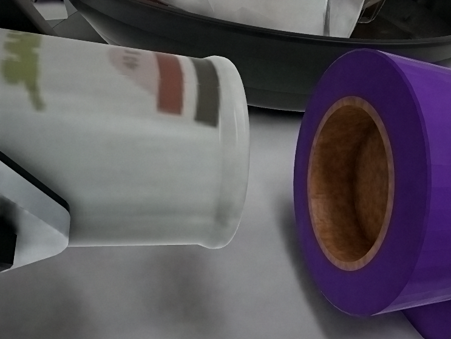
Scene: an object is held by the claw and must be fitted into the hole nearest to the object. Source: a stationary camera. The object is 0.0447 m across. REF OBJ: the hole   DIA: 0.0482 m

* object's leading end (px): [221, 154]
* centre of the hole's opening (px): [343, 184]
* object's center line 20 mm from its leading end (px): [122, 148]
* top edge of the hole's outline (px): [345, 105]
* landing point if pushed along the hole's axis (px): [356, 162]
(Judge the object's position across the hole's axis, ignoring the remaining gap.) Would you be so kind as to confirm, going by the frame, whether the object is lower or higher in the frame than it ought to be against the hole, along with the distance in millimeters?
Higher, 6.7 mm
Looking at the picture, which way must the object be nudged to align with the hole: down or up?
Down
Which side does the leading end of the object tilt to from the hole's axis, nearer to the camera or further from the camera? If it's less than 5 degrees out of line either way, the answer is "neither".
neither
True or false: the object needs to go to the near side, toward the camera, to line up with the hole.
False
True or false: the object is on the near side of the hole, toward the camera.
True
